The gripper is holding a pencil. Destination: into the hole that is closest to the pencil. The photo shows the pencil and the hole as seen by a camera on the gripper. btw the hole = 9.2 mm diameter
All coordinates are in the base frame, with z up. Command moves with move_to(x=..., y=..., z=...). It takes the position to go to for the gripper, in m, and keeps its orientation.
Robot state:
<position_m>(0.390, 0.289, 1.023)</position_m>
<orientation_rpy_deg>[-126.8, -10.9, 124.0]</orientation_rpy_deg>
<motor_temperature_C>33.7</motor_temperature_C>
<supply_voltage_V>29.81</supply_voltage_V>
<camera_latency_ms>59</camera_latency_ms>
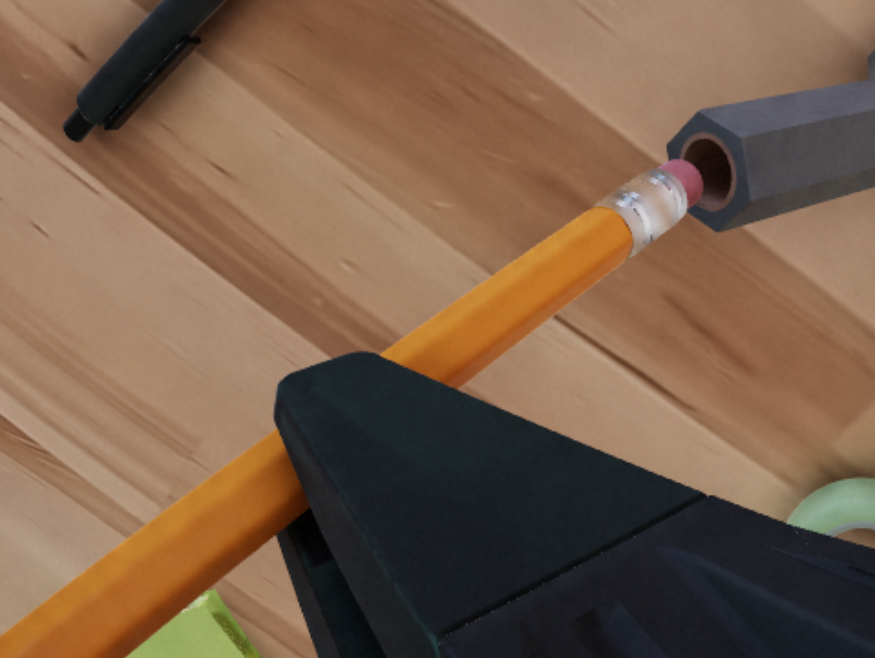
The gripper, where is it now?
(0.390, 0.289, 1.023)

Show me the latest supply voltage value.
29.81 V
